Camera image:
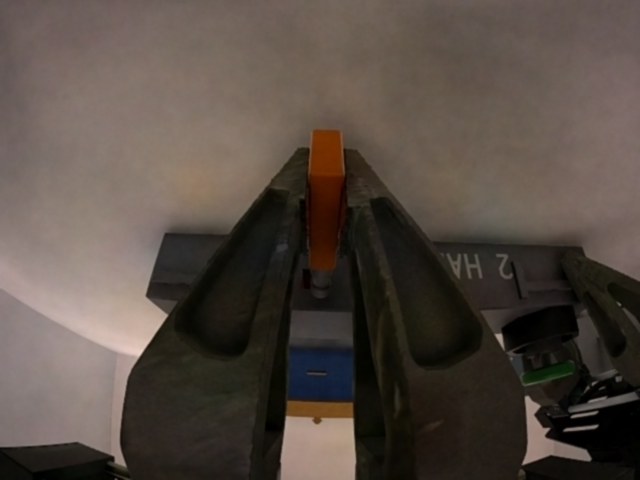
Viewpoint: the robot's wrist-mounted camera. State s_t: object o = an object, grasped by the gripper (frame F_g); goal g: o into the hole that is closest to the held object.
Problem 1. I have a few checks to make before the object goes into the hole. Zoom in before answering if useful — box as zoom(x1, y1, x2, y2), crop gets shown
zoom(270, 220, 390, 340)
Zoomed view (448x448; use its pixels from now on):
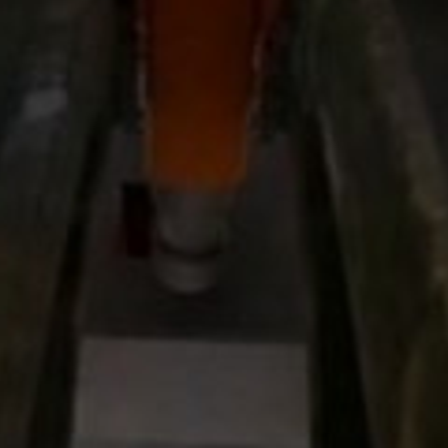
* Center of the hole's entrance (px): (157, 221)
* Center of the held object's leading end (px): (188, 262)
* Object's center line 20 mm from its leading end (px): (193, 153)
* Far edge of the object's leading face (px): (187, 230)
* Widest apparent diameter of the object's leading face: 74 px
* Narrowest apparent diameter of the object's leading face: 64 px
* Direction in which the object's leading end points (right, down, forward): [-0.02, 0.64, 0.77]
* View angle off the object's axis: 30°
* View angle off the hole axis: 26°
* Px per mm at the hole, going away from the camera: 7.9
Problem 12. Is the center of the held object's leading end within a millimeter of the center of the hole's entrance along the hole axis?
No
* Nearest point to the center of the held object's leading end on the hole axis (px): (156, 202)
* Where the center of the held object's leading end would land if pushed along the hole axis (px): (188, 279)
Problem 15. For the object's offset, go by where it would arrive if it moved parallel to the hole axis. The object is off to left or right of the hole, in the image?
Right
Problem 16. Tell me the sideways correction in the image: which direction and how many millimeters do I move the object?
Left, 3.3 mm
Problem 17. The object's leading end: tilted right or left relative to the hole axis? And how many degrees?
Left, 1°
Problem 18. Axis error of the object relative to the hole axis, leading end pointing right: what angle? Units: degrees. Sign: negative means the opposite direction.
-1
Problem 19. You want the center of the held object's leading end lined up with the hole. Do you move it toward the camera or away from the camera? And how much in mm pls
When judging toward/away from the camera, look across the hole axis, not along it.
Away, 7.3 mm
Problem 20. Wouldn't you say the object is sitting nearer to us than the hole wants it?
Yes
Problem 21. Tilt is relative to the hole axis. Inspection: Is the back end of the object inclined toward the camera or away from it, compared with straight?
The back end is inclined 7° away from the camera.
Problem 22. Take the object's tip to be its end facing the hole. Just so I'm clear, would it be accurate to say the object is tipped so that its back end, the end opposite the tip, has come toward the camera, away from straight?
No
